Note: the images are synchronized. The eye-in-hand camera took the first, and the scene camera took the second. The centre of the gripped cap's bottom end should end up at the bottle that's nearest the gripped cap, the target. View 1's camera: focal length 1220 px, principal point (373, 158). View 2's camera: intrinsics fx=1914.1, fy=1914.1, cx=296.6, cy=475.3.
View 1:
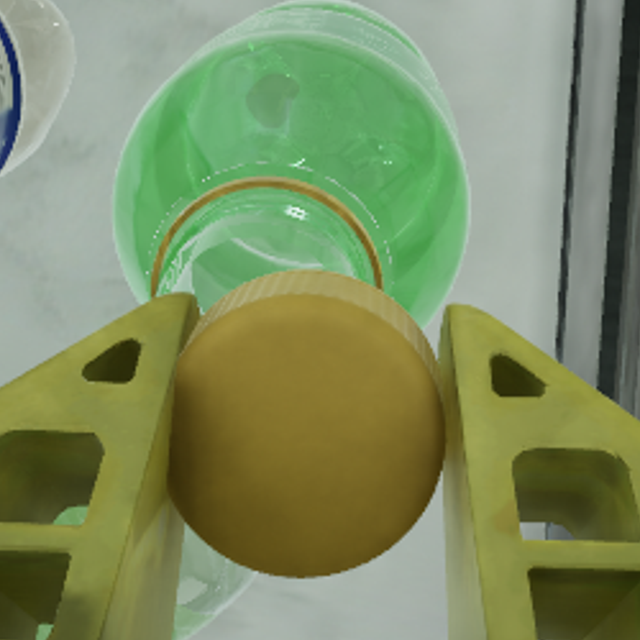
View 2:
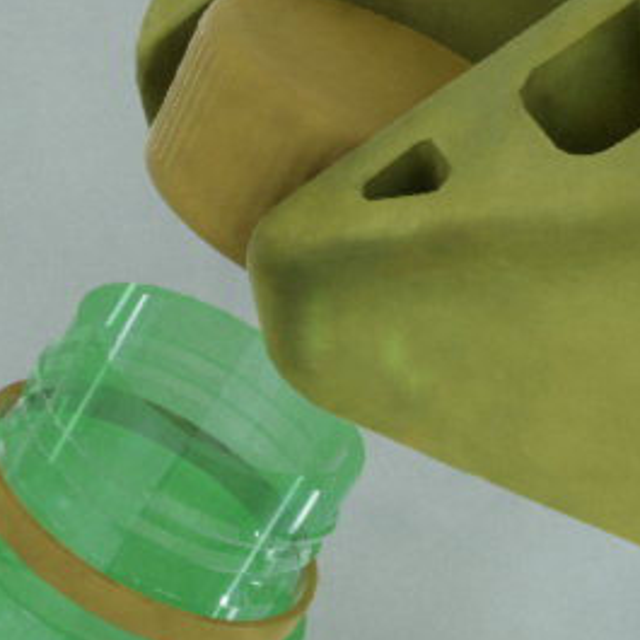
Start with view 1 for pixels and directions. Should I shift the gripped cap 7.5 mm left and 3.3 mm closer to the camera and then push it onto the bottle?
No. Swing the gripped cap's back end 6° farther from the camera, pivoting on its leading end. Then make that move, and slide it straight on.
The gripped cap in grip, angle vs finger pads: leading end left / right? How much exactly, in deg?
1° right
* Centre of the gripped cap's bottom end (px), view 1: (307, 403)
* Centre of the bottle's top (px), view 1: (257, 324)
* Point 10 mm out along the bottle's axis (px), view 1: (248, 354)
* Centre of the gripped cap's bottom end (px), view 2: (324, 222)
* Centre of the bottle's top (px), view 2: (224, 382)
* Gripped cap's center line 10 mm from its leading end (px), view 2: (379, 110)
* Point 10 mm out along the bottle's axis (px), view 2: (289, 277)
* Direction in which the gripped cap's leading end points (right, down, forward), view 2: [-0.41, 0.77, 0.49]
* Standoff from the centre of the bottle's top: 12.2 mm
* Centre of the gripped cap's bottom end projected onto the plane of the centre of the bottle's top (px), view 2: (247, 346)
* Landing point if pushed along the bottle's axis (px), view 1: (313, 363)
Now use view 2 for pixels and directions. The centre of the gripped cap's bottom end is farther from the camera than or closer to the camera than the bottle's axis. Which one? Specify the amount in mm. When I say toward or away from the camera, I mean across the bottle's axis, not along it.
8.2 mm farther
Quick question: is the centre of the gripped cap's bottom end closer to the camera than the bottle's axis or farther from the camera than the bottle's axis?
Farther
